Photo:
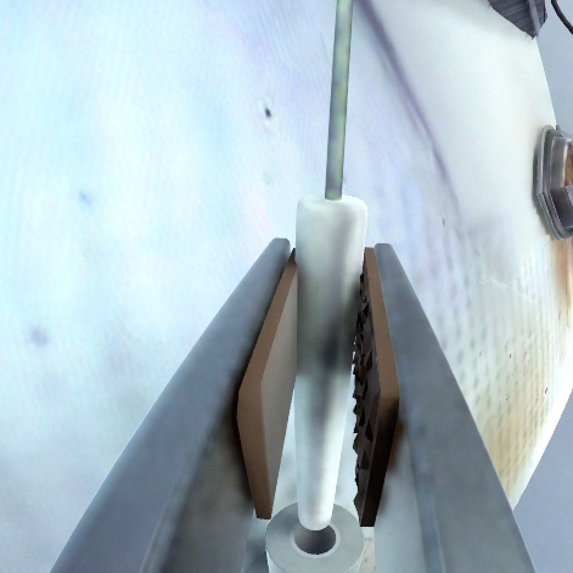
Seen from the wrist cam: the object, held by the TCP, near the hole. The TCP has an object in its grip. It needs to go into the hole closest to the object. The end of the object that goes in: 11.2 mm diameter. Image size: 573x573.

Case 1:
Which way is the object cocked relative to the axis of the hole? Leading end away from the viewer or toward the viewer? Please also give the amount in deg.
away, 1.3 degrees
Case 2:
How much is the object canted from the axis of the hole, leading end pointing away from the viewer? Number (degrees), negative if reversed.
+1.3
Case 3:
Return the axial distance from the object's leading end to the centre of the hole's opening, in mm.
7.4 mm
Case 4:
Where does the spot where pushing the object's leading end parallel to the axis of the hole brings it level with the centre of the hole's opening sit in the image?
(314, 531)
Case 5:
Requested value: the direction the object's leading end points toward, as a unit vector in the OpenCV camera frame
[-0.06, 0.91, 0.40]
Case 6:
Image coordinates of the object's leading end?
(314, 519)
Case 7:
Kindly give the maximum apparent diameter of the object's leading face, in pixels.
32 px
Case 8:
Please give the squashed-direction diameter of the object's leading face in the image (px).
26 px
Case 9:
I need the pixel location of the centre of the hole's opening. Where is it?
(315, 537)
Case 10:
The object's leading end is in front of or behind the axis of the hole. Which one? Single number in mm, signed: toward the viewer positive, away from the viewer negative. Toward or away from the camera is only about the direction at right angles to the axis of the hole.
-2.4
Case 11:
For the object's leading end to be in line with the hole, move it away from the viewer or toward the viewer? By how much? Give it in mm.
toward, 2.4 mm
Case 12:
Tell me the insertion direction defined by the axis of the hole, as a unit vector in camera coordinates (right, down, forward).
[-0.06, 0.92, 0.38]
